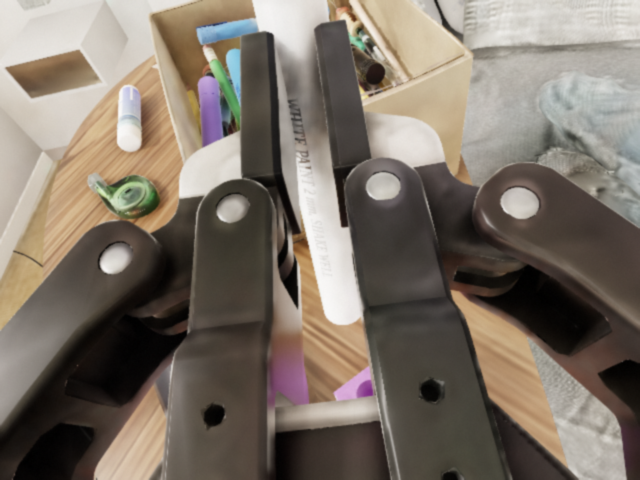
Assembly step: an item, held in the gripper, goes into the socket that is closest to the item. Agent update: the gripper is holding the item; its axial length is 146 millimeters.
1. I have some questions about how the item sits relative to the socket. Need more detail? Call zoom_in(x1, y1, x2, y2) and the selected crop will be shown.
zoom_in(210, 190, 500, 480)
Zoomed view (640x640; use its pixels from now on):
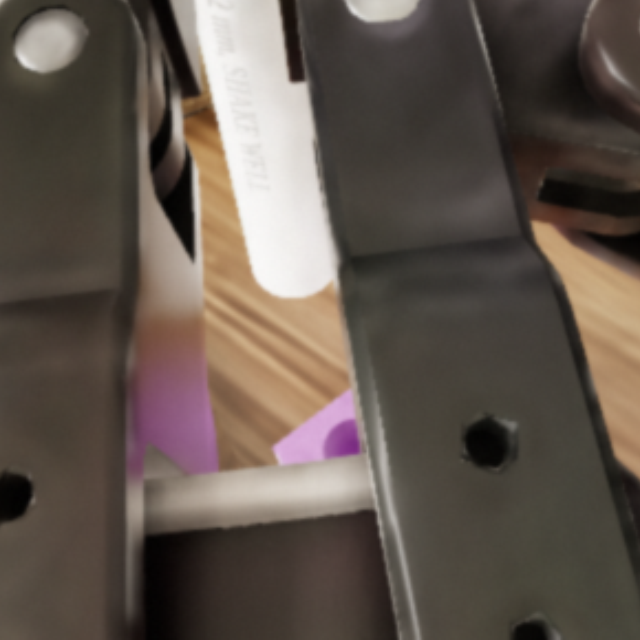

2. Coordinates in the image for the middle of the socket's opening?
(355, 452)

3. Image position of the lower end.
(296, 266)

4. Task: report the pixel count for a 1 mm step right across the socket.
4.4

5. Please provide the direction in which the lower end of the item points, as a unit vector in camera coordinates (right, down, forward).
[0.15, 0.75, 0.64]

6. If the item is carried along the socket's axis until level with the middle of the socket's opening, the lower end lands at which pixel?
(339, 440)

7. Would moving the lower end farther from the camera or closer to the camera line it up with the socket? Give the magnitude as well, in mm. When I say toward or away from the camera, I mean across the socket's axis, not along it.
closer, 3.4 mm

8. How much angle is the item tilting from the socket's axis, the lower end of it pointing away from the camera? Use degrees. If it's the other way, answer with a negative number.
-12
